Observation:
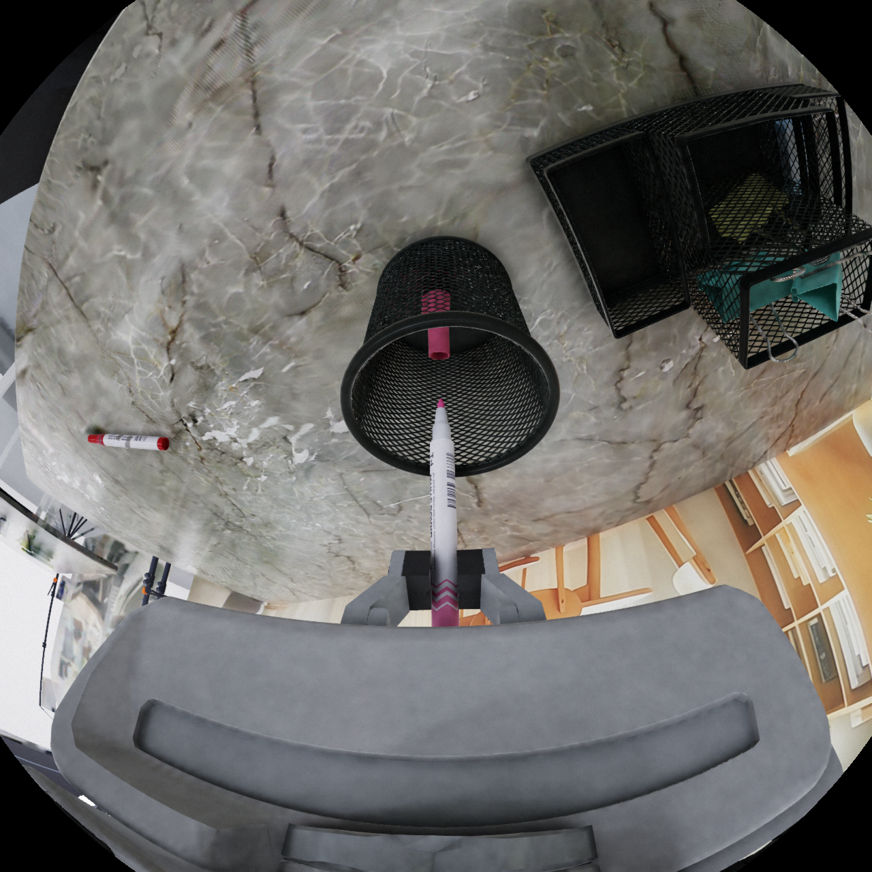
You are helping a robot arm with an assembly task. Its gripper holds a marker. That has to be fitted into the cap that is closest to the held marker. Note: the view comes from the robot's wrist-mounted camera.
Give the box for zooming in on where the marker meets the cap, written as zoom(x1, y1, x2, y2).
zoom(360, 320, 510, 470)
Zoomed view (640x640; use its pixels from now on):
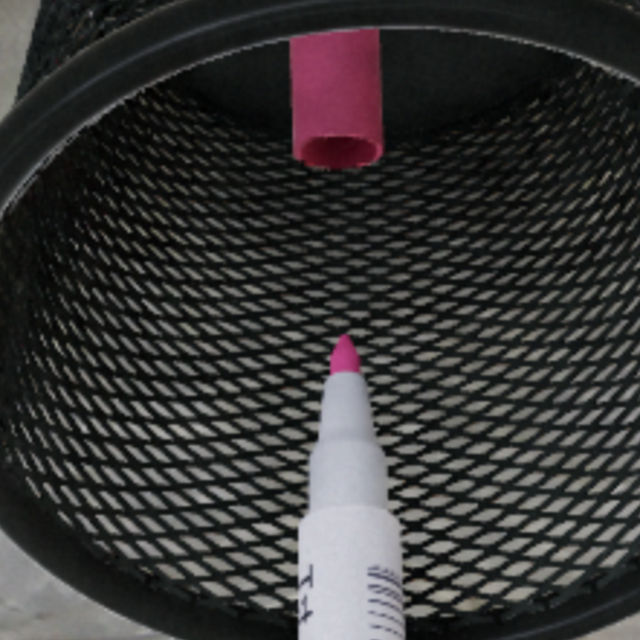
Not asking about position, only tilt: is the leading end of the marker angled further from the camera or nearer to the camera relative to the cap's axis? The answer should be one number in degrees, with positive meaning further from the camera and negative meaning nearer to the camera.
17
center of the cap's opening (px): (338, 152)
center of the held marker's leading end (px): (344, 336)
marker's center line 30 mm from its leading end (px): (350, 577)
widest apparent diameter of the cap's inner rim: 78 px
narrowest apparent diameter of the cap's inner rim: 31 px
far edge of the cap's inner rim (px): (339, 167)
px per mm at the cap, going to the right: 8.4
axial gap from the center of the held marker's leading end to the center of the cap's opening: 23.3 mm
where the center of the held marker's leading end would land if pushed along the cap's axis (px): (338, 146)
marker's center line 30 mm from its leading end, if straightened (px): (352, 600)
